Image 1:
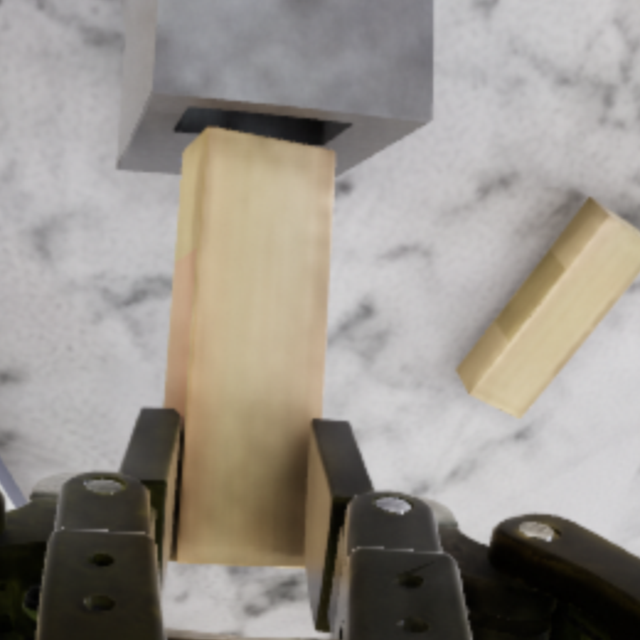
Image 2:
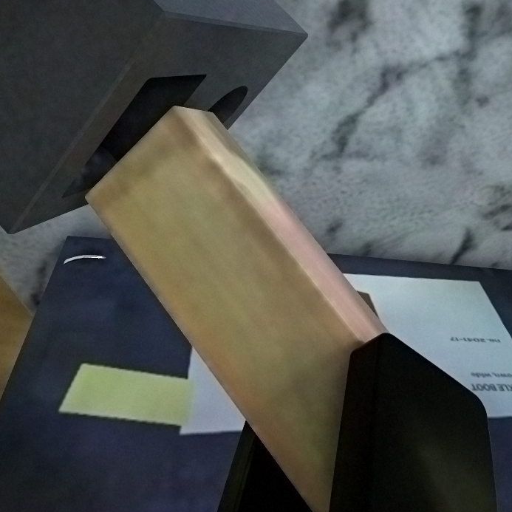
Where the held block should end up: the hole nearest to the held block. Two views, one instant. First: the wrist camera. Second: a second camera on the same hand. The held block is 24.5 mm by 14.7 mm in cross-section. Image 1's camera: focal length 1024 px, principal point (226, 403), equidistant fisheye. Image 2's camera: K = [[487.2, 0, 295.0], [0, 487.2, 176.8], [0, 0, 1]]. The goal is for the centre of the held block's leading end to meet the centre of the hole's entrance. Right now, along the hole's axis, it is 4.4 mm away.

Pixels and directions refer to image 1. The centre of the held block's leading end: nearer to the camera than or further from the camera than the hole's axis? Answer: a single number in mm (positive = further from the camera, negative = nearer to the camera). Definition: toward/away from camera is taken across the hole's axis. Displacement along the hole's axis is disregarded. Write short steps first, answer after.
Image 1: leading end at (258, 149), hole at (260, 127)
Image 2: leading end at (150, 152), hole at (136, 134)
Let g be the gap along the axis, d the offset away from image 1's camera, and s the offset to the right in image 1
s ≈ -0.1 mm
In image 1 it looks 4.1 mm out along the axis: 0.97 g + 0.24 d = 4.1
In image 2 it looks -0.5 mm across the axis (right is positive): 0.7 d + 0.72 s = -0.5
Solving: g = 4.4 mm, d = -0.6 mm
=> -0.6

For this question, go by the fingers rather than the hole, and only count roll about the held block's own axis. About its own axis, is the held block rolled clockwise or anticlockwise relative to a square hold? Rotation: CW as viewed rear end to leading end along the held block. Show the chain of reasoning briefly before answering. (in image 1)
Across its leading end, its midline runs from (194, 137) to (320, 161)
Square in the fingers, that would run from (191, 144) to (325, 154)
So it's rolled about 18° clockwise
=> clockwise

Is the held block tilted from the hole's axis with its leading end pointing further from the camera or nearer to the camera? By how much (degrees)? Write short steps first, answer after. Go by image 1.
If it were straight, the held block would be seen about 77° from end-on
It's seen about 70° from end-on
Its rear end leans 77 - 70 = 7° nearer to the camera, so its leading end points further from the camera
=> further, 7 deg

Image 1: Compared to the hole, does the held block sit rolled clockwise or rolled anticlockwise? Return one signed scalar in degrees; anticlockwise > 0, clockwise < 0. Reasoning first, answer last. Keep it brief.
Across its leading end, its midline runs from (194, 137) to (320, 161)
Matched to the hole, that would run from (192, 140) to (323, 158)
So it's rolled about 8° clockwise
=> -8

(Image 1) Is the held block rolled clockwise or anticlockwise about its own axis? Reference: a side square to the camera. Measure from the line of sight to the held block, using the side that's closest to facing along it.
clockwise

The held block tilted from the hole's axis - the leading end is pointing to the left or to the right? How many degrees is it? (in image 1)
right, 1 deg

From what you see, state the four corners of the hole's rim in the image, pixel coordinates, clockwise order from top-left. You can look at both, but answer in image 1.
(188, 106), (354, 123), (323, 146), (172, 131)

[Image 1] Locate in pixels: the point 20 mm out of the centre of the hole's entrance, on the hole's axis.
(255, 234)

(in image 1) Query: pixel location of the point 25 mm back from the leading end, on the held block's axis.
(250, 282)

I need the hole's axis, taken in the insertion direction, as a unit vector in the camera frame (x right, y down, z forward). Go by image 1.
[0.05, -1.00, -0.03]

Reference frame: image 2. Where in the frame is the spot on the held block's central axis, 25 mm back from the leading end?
(231, 258)

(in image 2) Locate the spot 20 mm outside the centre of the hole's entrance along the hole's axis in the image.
(210, 211)

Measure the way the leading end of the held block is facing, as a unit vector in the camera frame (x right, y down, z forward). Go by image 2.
[-0.62, -0.77, 0.15]

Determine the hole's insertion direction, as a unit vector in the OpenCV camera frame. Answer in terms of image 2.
[-0.69, -0.72, 0.05]

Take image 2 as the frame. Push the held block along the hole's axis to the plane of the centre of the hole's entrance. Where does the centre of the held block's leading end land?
(134, 135)

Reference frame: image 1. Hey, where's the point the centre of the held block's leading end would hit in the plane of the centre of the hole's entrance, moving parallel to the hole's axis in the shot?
(259, 126)
